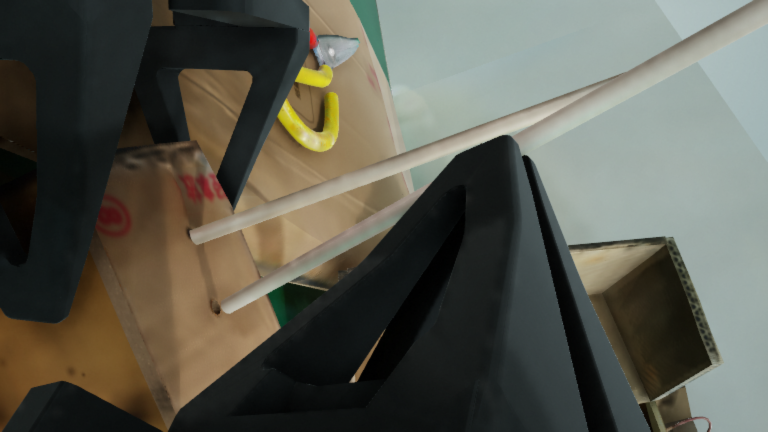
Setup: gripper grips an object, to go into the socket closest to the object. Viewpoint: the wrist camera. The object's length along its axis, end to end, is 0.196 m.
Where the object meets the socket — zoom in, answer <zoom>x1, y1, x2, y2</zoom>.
<zoom>180, 240, 330, 390</zoom>
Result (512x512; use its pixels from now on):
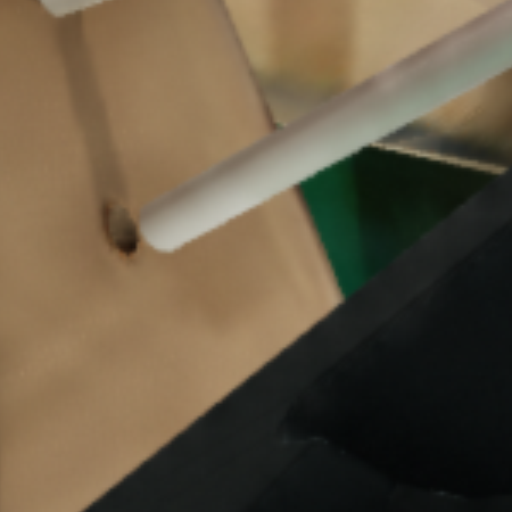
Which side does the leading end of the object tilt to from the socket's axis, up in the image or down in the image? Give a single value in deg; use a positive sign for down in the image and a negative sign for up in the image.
+7
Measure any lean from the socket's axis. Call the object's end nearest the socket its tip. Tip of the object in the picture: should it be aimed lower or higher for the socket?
higher
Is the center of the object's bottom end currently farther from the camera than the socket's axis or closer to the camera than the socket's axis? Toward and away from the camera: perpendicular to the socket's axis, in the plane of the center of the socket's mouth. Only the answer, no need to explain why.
closer
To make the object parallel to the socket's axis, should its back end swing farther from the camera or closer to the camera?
farther
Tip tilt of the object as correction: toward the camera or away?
As correction, the tip should be tilted 21° toward the camera.
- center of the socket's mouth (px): [123, 230]
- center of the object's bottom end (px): [157, 227]
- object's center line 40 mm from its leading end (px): [461, 60]
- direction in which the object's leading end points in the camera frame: [-0.72, 0.40, 0.56]
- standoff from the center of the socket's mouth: 4 mm
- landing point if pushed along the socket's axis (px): [114, 242]
